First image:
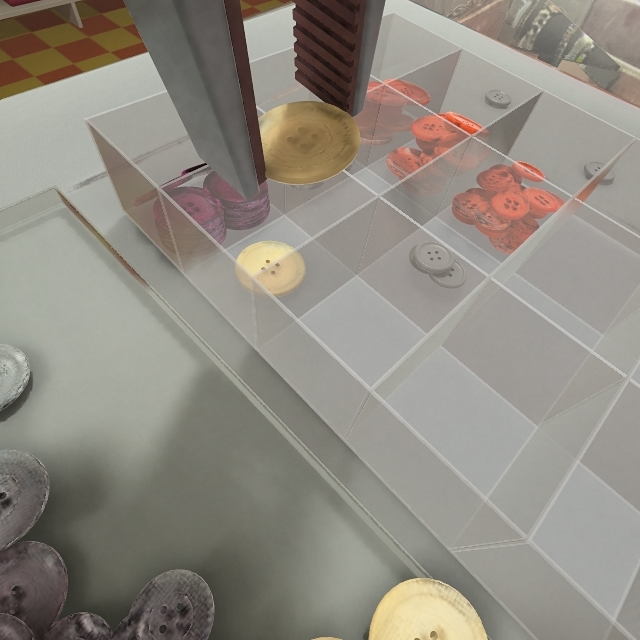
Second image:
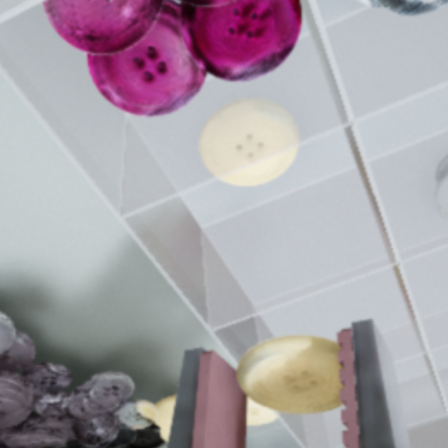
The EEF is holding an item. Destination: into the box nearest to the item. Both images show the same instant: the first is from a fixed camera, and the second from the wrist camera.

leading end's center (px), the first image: (303, 146)
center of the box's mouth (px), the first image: (272, 192)
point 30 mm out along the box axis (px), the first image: (271, 104)
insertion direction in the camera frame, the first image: [-0.10, 0.53, 0.84]
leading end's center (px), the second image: (300, 370)
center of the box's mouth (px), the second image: (270, 242)
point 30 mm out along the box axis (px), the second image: (290, 338)
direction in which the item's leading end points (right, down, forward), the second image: [0.05, -0.71, 0.70]
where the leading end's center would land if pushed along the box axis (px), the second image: (282, 284)
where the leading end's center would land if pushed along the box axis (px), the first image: (298, 223)
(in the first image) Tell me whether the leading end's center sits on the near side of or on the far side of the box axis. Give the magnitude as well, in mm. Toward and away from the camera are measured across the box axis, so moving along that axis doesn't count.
near side, 14 mm
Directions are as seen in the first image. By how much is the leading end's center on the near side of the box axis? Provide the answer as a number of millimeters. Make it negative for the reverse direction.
14
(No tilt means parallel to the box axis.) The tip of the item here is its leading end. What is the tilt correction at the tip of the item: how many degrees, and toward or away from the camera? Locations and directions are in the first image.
4° toward the camera
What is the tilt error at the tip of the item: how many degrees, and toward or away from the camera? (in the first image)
4° away from the camera
